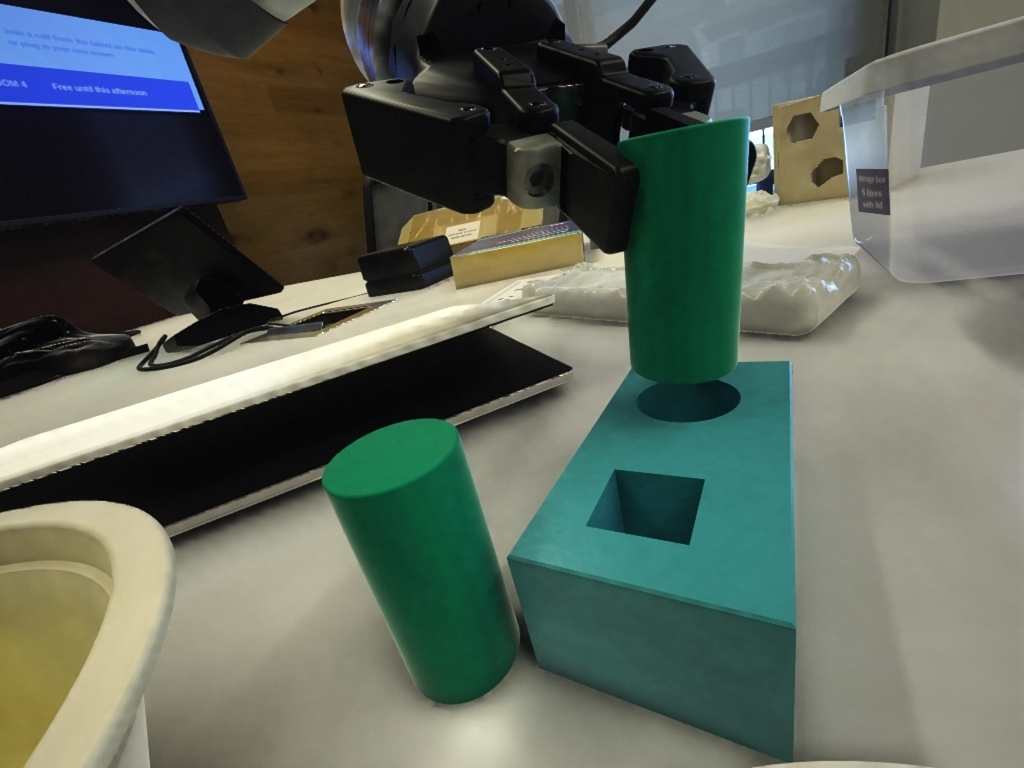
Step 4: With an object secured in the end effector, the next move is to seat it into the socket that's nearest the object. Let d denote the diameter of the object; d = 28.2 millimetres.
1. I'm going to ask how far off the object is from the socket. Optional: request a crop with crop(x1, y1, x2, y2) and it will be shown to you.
crop(400, 70, 890, 560)
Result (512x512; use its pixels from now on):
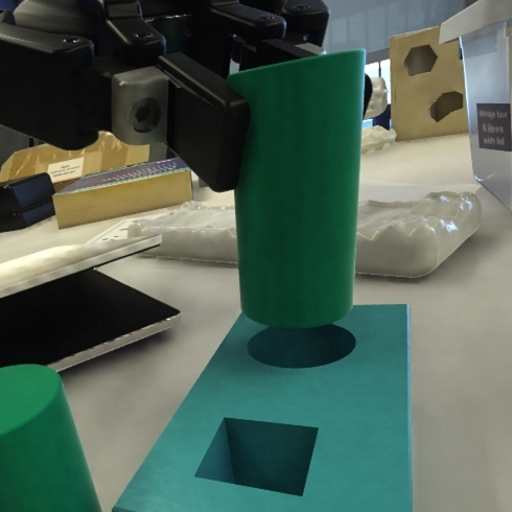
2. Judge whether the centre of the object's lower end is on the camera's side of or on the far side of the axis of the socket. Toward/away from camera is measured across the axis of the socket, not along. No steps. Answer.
camera's side
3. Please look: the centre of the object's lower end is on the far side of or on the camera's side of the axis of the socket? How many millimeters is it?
camera's side, 3.1 mm
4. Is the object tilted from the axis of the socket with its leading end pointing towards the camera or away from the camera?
away
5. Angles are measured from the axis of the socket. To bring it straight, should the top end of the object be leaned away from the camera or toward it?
Lean it 2 degrees away from the camera.
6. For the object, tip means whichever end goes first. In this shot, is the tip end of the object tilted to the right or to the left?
It's tilted to the left.
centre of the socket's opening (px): [299, 342]
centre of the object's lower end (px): [294, 305]
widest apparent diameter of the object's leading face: 112 px
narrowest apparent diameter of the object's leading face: 43 px
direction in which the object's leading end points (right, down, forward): [0.16, 0.89, 0.42]
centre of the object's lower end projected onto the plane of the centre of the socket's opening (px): [298, 348]
